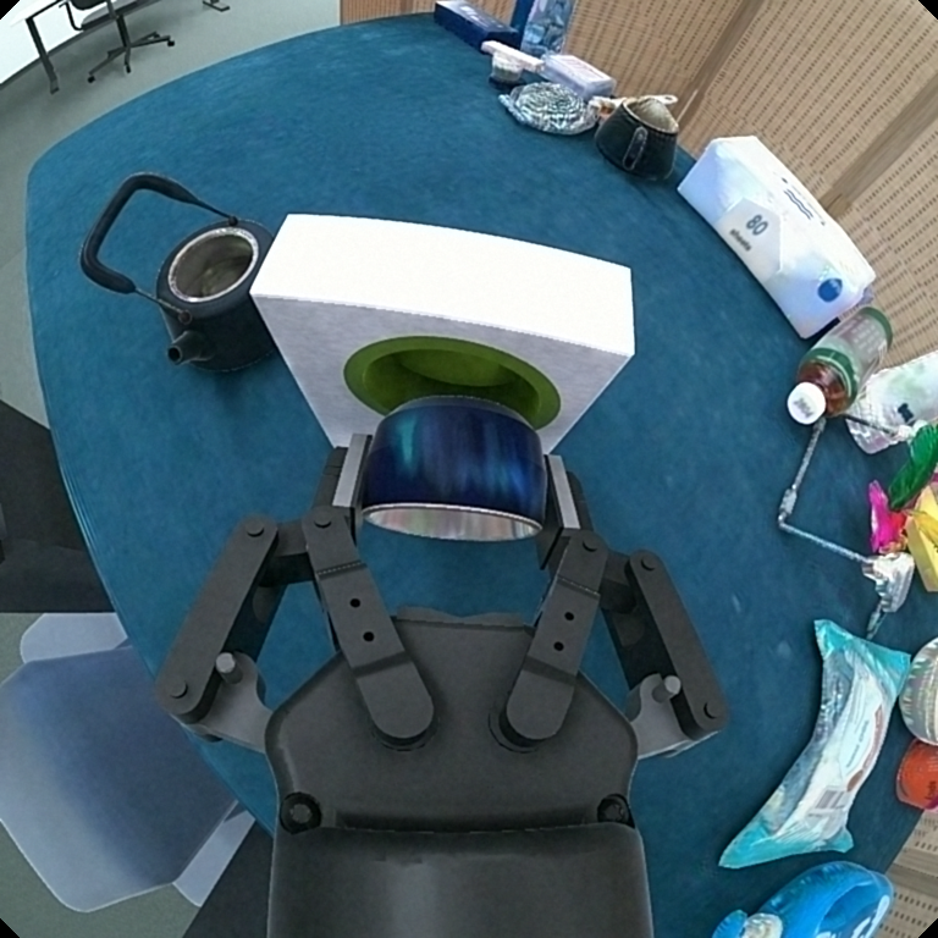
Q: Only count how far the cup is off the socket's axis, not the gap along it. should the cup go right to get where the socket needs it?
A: no

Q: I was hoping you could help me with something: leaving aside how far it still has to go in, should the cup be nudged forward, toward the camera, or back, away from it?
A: forward

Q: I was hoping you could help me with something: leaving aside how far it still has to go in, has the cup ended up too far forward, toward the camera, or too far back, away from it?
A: back

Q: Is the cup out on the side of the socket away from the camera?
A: Yes

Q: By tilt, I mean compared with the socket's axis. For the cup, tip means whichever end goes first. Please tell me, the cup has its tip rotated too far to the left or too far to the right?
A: Too far to the left.

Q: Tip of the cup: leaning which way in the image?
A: Left
